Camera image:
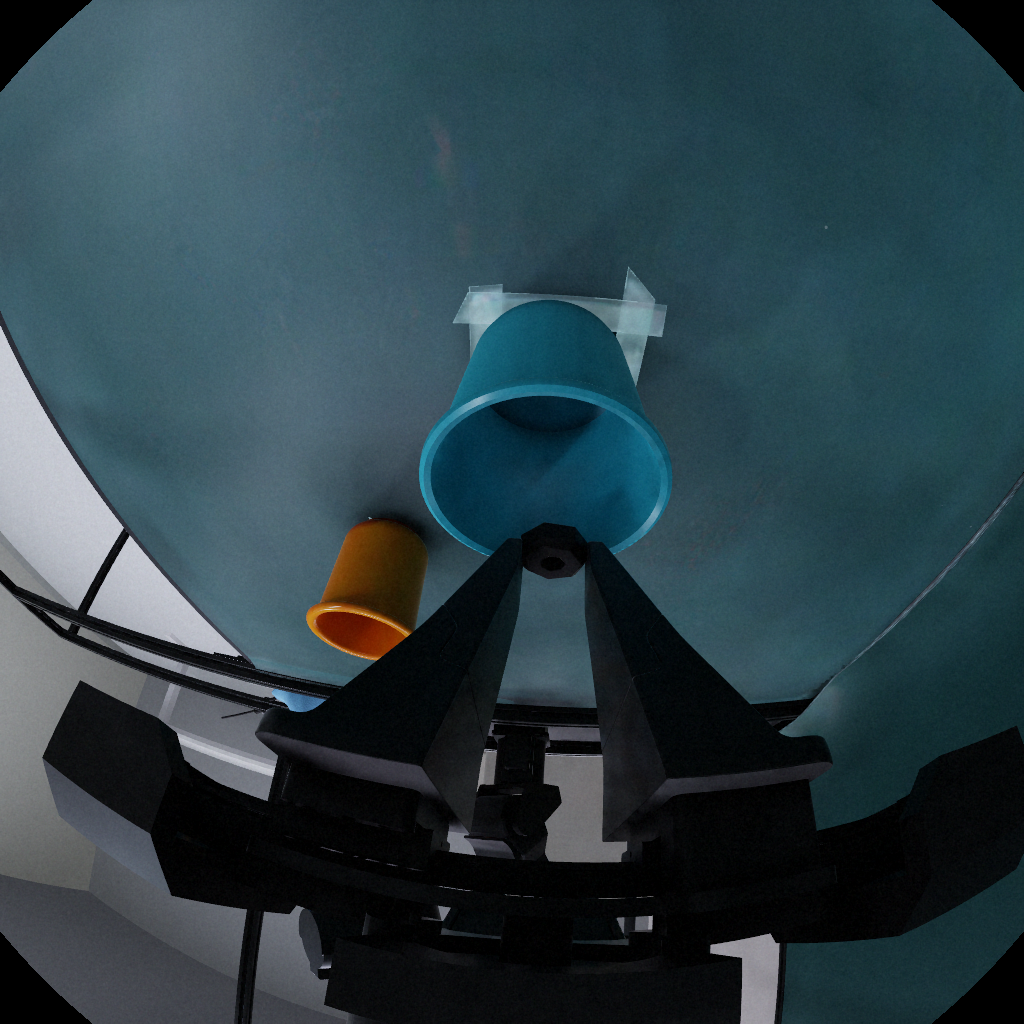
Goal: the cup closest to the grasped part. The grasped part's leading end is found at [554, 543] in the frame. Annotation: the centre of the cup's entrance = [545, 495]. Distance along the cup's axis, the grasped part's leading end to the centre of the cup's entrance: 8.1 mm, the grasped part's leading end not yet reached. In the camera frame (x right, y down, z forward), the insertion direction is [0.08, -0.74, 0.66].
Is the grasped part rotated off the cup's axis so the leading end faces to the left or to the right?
Right
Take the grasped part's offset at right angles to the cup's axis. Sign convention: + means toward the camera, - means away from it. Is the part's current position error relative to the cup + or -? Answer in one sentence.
The error is -.
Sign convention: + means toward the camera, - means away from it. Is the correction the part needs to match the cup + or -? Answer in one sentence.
The correction is +.
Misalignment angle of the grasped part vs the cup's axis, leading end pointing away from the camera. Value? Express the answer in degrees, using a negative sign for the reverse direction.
0
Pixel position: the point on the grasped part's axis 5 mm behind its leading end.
[553, 558]
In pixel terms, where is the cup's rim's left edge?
[429, 492]
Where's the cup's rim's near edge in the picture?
[545, 395]
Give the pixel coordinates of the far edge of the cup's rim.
[543, 564]
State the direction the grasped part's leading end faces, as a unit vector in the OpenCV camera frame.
[0.12, -0.75, 0.66]
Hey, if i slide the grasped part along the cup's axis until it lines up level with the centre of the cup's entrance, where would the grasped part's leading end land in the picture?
[554, 520]
